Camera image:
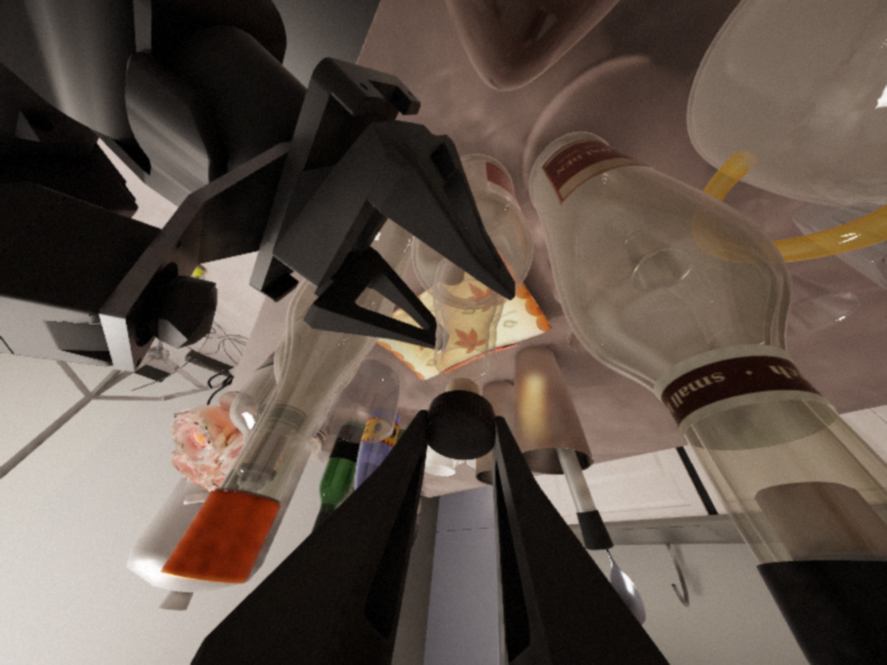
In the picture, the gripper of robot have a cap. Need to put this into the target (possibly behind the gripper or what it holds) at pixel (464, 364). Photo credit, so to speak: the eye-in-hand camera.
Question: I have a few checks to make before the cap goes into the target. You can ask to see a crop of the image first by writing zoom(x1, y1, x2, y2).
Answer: zoom(380, 320, 540, 480)
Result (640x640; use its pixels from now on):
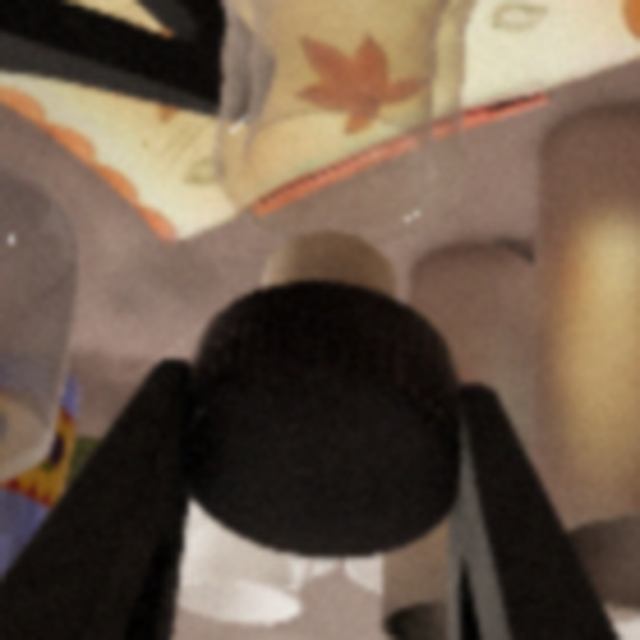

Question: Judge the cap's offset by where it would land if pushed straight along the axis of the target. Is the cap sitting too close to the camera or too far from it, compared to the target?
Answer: Too far

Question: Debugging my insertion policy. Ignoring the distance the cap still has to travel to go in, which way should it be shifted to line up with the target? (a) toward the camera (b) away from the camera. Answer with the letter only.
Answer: a

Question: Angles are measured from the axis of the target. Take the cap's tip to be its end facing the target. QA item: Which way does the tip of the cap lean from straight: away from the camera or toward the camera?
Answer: The tip leans 14.0° away from the camera.

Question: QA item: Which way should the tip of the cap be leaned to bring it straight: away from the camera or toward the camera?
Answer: The tip should be leaned 14.0° toward the camera.

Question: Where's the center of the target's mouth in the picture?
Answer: [336, 178]

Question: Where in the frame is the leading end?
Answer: [330, 276]

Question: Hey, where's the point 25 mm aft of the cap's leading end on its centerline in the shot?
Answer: [318, 455]

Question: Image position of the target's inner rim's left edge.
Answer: [240, 171]

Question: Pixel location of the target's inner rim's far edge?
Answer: [333, 233]

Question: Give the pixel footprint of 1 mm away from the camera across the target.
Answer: 5.2

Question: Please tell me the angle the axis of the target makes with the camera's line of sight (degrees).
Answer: 52.4°

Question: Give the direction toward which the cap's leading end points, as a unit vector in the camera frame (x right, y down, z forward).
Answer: [0.11, -0.52, 0.85]

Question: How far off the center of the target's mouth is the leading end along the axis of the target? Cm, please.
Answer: 0.92 cm

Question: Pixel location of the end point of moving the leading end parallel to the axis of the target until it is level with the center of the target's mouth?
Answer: [334, 212]
